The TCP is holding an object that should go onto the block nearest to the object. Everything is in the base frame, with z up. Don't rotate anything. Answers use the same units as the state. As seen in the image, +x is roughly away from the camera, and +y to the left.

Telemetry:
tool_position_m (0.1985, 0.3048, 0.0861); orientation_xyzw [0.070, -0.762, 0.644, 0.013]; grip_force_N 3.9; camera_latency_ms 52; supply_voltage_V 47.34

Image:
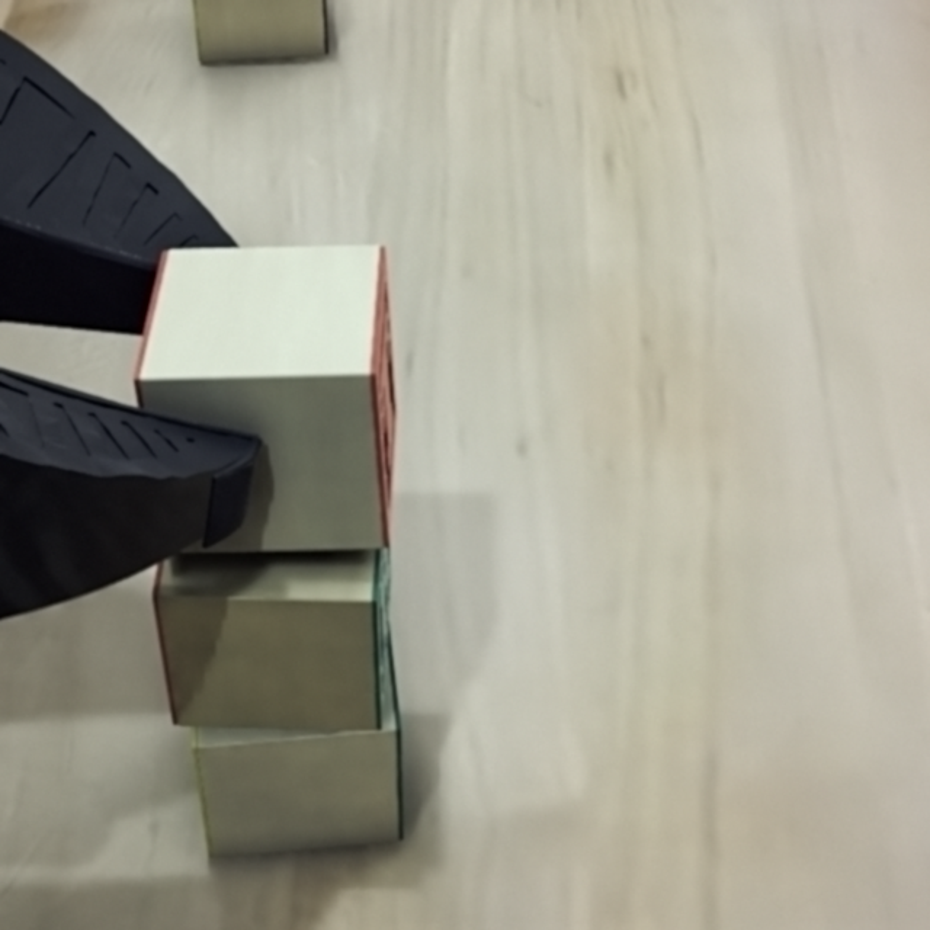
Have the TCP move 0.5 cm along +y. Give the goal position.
(0.1985, 0.3098, 0.0861)
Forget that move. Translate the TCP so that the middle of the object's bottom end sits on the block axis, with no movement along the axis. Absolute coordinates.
(0.1945, 0.3061, 0.0861)
